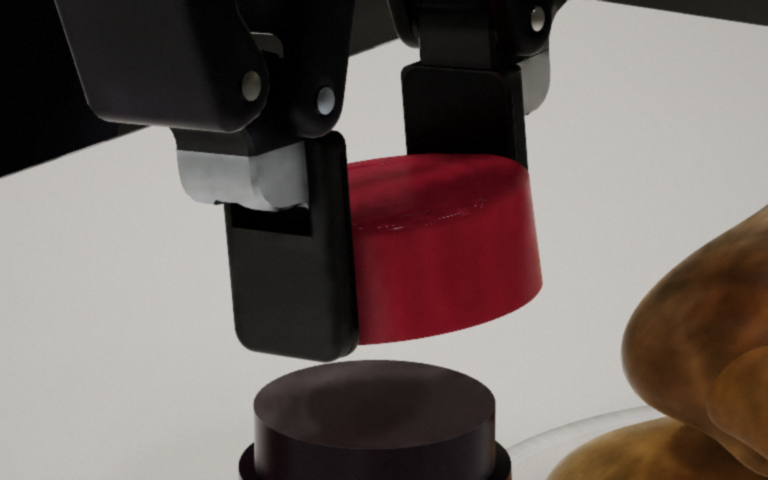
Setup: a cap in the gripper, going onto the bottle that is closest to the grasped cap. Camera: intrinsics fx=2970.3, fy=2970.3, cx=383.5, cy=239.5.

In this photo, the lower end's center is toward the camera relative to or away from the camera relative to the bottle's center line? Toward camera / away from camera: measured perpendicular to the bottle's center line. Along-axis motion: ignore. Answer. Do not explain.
toward

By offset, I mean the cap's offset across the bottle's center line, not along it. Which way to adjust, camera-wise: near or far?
Far.

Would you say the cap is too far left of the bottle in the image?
No

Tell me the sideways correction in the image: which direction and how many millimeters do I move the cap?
Left, 4.3 mm

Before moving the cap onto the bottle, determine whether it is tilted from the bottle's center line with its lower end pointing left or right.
right

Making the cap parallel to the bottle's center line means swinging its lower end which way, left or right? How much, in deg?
left, 7°

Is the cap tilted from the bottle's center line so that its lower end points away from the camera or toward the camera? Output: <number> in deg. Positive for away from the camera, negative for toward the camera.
-5

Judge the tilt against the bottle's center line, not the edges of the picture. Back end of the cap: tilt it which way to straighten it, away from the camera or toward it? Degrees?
Toward the camera, 5°
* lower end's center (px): (398, 302)
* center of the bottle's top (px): (374, 402)
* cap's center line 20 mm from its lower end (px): (382, 189)
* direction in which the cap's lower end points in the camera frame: [0.13, 0.96, 0.24]
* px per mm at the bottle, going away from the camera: 2.1
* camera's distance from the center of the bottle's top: 51.6 cm
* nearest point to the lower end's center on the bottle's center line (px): (373, 297)
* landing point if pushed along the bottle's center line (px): (399, 408)
